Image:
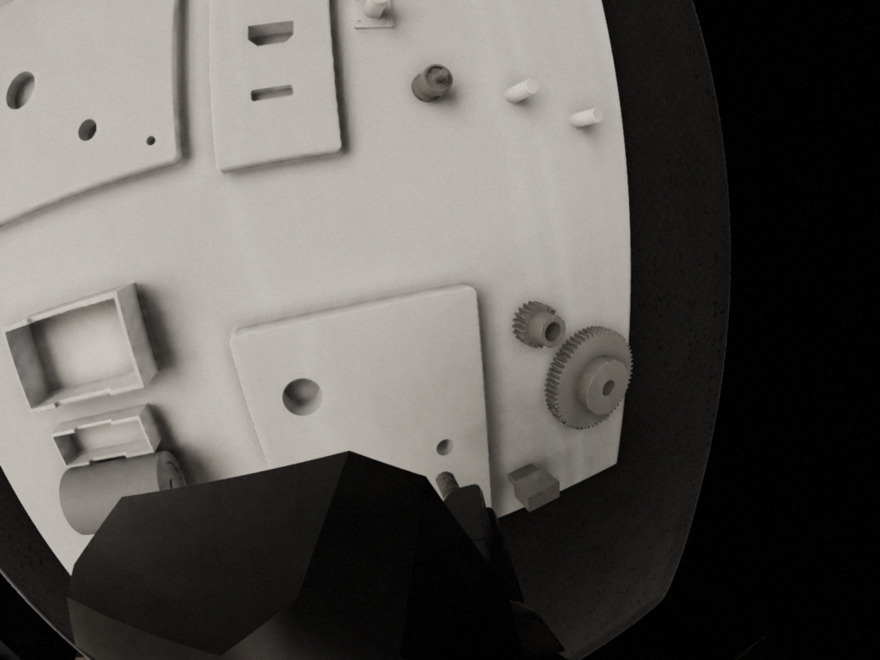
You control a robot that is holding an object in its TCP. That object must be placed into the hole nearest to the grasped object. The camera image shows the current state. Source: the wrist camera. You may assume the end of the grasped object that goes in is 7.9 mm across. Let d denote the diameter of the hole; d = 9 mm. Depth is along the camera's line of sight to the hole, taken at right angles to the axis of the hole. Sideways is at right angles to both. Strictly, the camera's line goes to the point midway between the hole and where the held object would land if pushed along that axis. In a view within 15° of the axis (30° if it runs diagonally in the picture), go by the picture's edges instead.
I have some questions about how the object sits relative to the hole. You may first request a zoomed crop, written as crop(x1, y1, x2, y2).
crop(380, 420, 480, 520)
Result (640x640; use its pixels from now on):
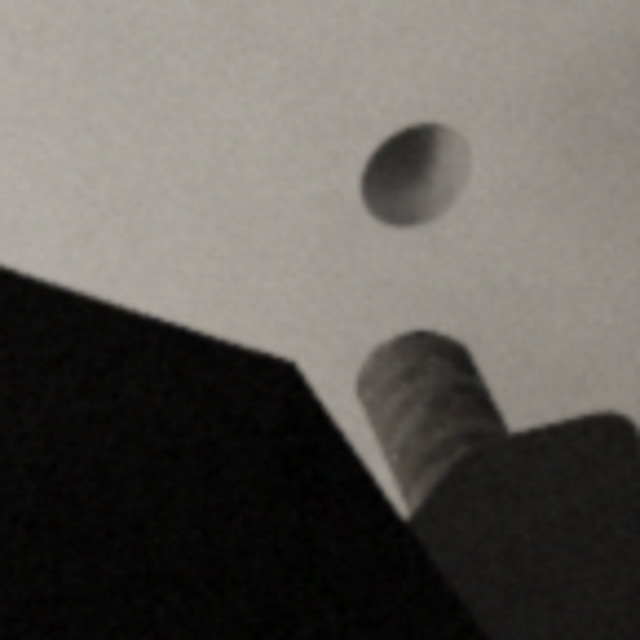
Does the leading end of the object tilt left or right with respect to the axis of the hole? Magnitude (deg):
Right, 6°
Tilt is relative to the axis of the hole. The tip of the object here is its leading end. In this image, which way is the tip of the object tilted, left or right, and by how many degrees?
Right, 6 degrees
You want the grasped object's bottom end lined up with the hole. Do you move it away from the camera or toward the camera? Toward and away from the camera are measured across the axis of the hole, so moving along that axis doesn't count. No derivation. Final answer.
Away
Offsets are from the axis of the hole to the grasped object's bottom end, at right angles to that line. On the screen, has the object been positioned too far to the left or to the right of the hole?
It has been positioned too far to the left.
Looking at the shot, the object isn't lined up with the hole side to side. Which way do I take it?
Right
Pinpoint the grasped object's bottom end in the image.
[414, 374]
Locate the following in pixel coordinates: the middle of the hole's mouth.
[419, 176]
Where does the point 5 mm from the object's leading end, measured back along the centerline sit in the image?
[435, 420]
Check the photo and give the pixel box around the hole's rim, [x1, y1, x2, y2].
[364, 125, 473, 227]
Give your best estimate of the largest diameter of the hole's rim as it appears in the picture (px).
119 px
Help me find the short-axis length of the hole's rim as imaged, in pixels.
92 px
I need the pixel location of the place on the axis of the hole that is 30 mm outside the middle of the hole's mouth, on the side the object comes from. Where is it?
[587, 397]
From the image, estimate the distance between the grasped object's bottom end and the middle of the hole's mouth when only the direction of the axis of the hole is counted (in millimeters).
25 mm
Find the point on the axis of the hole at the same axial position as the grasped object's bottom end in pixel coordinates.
[557, 358]
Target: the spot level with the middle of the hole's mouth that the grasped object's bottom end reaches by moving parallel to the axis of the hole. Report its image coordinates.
[288, 186]
